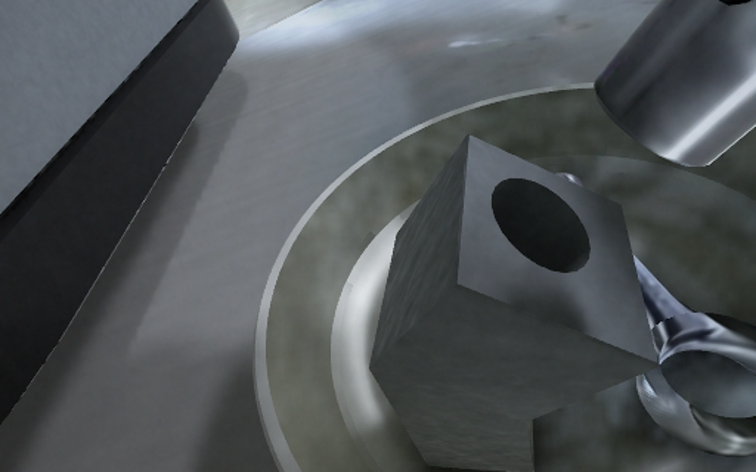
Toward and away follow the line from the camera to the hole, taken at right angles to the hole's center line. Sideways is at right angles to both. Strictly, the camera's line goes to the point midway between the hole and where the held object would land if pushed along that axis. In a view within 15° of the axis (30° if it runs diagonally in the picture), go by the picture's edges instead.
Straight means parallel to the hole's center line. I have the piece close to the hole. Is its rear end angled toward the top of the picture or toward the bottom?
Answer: Top
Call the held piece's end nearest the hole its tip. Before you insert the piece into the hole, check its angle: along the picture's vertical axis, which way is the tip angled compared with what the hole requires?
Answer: Down
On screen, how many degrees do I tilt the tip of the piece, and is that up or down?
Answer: 3°, up
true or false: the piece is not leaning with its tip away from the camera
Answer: true
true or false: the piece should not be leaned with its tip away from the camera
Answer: false
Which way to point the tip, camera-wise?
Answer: Away from the camera.
